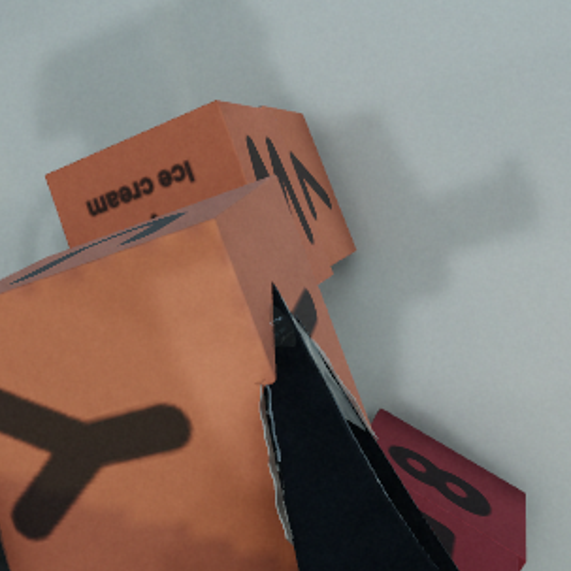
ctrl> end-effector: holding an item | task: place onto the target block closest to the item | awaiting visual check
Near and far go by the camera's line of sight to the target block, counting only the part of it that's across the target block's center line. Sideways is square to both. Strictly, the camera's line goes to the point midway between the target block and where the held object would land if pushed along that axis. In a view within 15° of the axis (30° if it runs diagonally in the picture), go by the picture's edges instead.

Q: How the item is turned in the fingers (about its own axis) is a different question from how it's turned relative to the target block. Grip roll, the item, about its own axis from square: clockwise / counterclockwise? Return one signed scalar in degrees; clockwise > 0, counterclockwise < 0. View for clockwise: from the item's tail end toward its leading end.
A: 0.3
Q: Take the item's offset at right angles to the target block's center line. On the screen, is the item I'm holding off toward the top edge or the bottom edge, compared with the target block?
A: bottom
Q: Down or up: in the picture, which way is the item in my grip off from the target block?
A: down
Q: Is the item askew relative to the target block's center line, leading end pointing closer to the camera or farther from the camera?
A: Farther
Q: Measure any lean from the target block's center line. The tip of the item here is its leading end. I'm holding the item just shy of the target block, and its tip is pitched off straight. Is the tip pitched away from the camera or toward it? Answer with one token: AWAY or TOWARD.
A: AWAY
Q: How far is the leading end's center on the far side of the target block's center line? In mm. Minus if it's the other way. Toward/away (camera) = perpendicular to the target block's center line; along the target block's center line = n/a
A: -16.0
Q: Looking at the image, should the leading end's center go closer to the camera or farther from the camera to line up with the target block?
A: Farther
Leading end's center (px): (200, 339)
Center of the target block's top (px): (160, 235)
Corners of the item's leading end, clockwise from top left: (43, 258), (276, 173), (372, 429), (132, 487)
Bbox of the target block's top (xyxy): [42, 97, 292, 362]
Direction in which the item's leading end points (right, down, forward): [0.31, -0.15, 0.94]
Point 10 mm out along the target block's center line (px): (143, 238)
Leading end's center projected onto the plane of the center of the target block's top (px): (255, 307)
